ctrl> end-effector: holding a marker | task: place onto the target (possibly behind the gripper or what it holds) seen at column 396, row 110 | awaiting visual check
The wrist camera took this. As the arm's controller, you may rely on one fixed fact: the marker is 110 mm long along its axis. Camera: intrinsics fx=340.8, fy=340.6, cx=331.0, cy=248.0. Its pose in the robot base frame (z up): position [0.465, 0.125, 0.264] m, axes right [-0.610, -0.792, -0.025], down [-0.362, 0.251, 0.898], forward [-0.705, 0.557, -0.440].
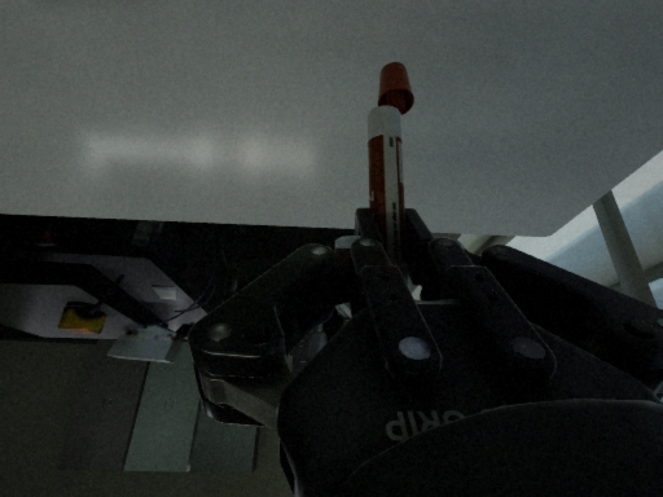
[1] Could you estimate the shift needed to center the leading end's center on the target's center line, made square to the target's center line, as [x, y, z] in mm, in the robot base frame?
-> [-2.9, -6.1, 0.0]
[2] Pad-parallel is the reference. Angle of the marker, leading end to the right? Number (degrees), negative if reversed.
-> 2
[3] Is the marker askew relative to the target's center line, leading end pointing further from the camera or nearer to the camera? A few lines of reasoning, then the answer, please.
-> Leading end at (383, 115)
50 mm back along its center line: (386, 204)
If it were straight, that would be at (388, 194)
The difference has a component of 11.1 px further from the camera
At about 1.19 px/mm, that's 11.1 / 1.19 = 9.3 mm
Its rear end leans asin(9.3 / 50) = 11° that way, so its leading end points nearer to the camera
Answer: Nearer
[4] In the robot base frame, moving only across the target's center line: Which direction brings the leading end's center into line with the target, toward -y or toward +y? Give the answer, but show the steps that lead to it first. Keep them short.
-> Move to the right ≈ 6.8 mm, along [-0.43, -0.90, 0.00]
Move further from the camera ≈ -0.1 mm, along [-0.90, 0.43, 0.00]
y: 6.8 × -0.9 + -0.1 × 0.43 = -6.2 mm
Answer: -y
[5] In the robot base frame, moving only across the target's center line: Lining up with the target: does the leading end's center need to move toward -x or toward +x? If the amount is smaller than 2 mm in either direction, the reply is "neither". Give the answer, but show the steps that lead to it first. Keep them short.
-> Move to the right ≈ 6.8 mm, along [-0.43, -0.90, 0.00]
Move further from the camera ≈ -0.1 mm, along [-0.90, 0.43, 0.00]
x: 6.8 × -0.43 + -0.1 × -0.9 = -2.8 mm
Answer: -x
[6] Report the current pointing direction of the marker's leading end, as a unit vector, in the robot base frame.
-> [0.16, -0.10, -0.98]
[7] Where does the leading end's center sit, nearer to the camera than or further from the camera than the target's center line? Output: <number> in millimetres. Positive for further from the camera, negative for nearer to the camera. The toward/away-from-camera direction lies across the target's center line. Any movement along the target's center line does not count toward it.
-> 0.1
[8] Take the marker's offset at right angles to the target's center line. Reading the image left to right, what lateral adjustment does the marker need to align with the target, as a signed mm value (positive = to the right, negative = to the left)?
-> +6.8 mm
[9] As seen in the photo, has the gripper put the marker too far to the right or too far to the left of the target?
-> It has put it too far to the left.
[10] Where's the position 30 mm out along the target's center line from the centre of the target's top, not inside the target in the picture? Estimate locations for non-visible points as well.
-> (400, 155)
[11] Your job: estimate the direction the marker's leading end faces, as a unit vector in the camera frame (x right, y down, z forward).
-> [0.01, -0.96, 0.26]
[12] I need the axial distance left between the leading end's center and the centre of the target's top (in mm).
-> 2.4
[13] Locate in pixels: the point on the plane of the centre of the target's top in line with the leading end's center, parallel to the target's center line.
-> (383, 112)
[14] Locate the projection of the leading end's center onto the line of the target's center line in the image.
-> (396, 113)
